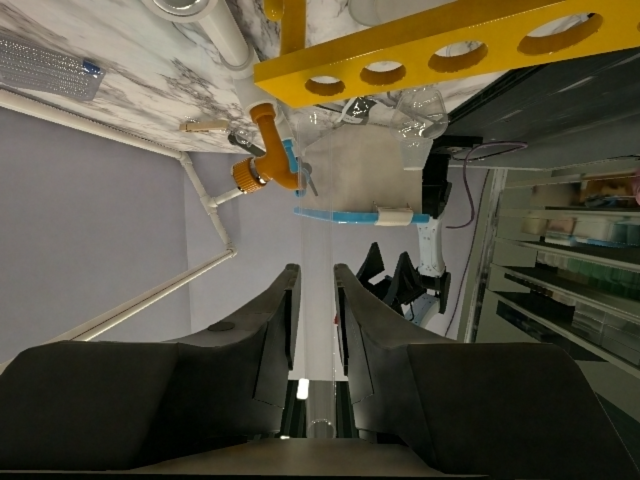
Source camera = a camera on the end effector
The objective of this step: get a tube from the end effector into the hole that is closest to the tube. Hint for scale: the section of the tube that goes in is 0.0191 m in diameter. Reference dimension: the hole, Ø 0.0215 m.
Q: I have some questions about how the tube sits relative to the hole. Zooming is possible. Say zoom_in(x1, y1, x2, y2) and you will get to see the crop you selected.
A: zoom_in(250, 20, 430, 200)
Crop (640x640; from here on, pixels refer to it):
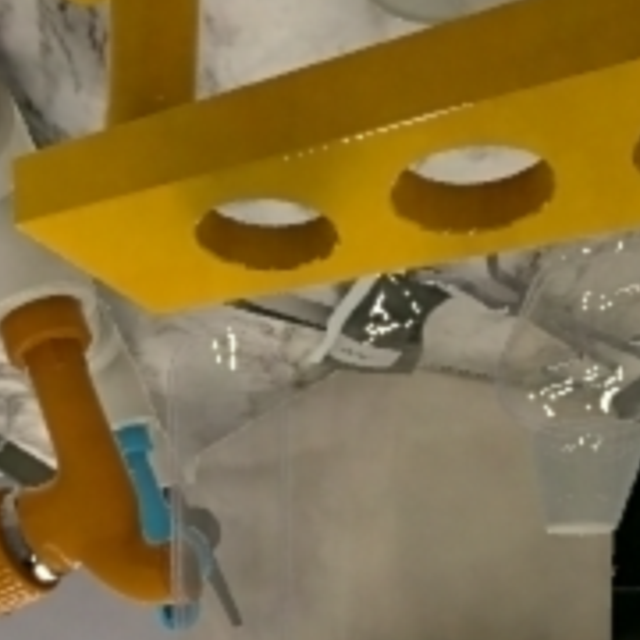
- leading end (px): (226, 326)
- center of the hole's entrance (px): (266, 238)
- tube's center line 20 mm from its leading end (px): (229, 457)
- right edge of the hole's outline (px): (337, 242)
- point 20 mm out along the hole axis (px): (261, 374)
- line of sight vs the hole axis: 66°
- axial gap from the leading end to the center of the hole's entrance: 13 mm
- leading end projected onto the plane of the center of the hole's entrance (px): (229, 237)
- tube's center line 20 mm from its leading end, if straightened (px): (221, 458)
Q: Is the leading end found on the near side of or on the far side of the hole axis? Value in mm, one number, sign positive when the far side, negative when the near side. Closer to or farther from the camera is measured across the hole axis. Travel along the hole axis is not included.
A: 1
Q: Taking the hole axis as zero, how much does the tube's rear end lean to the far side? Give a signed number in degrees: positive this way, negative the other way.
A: -2
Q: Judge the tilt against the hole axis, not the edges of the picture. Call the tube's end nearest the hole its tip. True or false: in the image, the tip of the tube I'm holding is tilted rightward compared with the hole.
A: False
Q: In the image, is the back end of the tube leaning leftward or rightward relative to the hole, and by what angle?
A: Rightward, 4°
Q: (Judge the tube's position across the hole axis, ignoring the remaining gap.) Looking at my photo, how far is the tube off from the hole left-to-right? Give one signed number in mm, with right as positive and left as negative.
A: -6 mm
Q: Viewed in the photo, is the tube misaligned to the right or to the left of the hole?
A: Left
